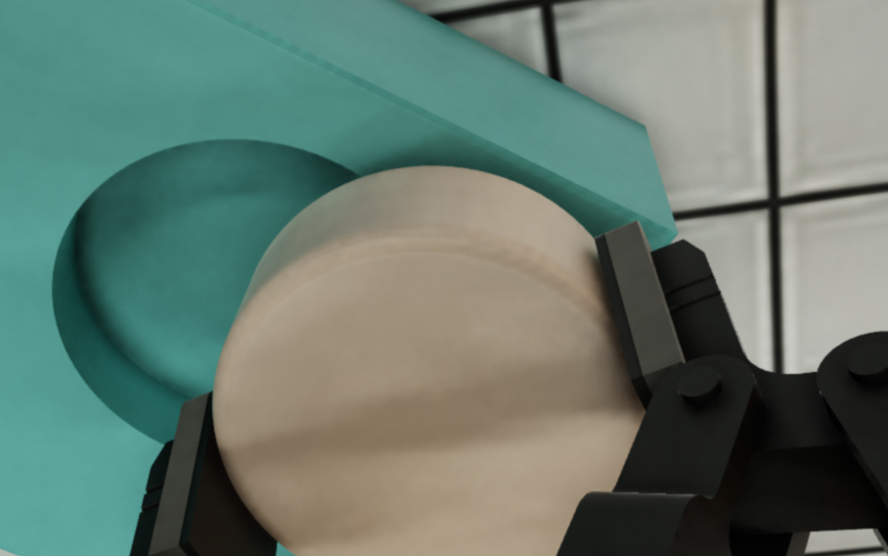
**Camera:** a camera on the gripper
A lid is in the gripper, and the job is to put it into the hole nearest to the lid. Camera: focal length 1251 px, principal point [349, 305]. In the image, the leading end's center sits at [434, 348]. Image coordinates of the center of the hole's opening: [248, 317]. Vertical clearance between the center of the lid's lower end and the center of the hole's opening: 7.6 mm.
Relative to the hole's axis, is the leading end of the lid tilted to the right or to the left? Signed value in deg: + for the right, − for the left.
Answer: +4

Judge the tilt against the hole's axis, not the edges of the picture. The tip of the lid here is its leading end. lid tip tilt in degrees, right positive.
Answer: 4

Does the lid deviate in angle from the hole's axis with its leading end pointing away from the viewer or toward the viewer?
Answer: away

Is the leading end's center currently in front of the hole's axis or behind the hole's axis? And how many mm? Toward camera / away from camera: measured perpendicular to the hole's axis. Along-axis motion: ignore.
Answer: in front, 3.6 mm

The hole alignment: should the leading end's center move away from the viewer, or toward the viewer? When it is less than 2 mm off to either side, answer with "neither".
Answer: away

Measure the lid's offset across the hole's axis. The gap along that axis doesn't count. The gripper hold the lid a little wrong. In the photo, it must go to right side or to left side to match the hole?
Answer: Left side

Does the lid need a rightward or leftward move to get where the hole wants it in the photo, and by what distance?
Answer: Leftward, 31.4 mm
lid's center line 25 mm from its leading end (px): [425, 429]
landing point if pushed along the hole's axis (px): [434, 322]
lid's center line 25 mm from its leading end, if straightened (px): [433, 448]
